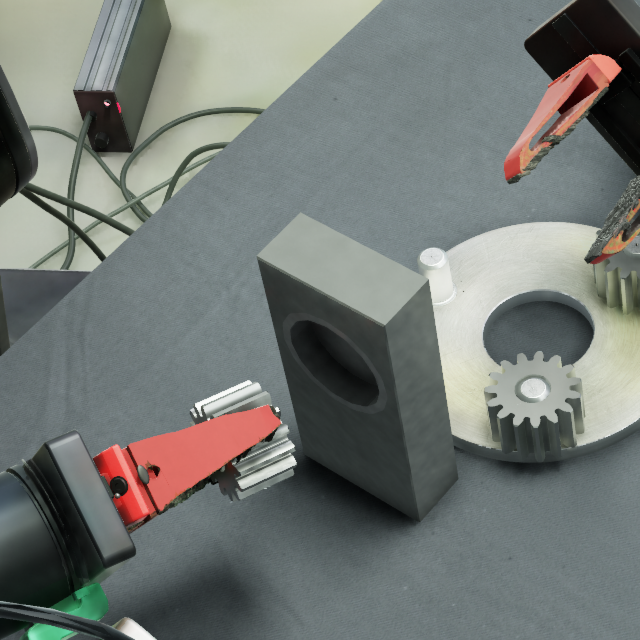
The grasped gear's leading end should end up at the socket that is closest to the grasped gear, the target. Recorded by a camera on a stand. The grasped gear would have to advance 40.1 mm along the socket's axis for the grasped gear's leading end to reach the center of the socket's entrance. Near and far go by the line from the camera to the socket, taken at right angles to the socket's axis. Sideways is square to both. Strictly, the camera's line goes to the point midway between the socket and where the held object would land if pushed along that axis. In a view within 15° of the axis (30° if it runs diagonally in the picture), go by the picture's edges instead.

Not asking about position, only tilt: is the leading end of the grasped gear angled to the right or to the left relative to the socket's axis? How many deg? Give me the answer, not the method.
Right, 21°

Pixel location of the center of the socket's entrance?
(334,363)

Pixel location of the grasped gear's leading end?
(269,428)

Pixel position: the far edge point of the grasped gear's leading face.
(257,442)

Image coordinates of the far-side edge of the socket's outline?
(318,380)

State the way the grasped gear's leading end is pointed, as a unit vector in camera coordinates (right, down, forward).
[0.85, -0.37, 0.37]

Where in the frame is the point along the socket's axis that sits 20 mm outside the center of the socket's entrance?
(303,396)

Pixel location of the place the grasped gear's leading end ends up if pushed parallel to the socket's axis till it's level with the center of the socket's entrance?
(332,362)

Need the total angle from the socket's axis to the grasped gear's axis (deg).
21°
